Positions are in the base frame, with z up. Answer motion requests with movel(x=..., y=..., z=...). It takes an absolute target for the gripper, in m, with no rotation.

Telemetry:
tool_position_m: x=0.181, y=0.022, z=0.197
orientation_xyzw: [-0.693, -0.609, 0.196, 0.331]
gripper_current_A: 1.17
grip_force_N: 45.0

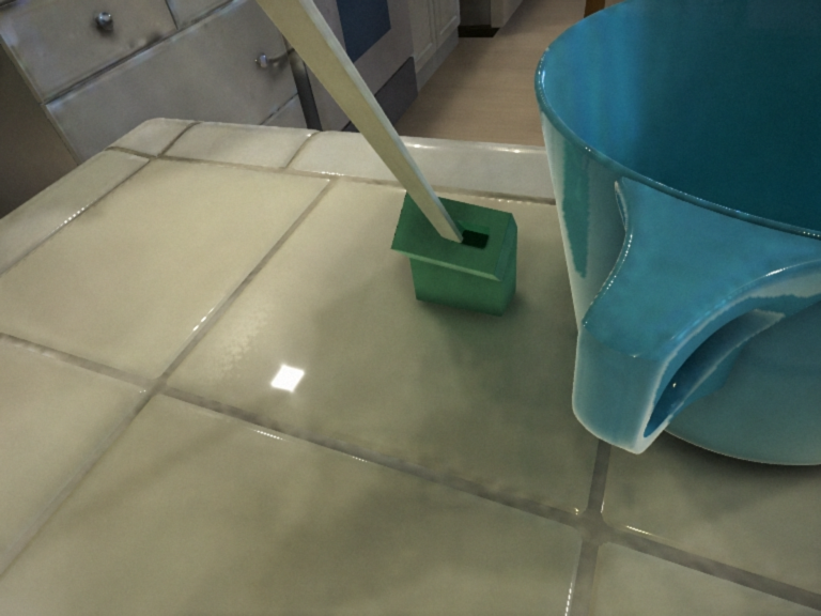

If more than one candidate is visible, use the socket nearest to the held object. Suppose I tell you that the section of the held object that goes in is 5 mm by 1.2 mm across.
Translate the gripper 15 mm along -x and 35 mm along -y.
movel(x=0.166, y=-0.013, z=0.197)
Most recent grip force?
45.0 N
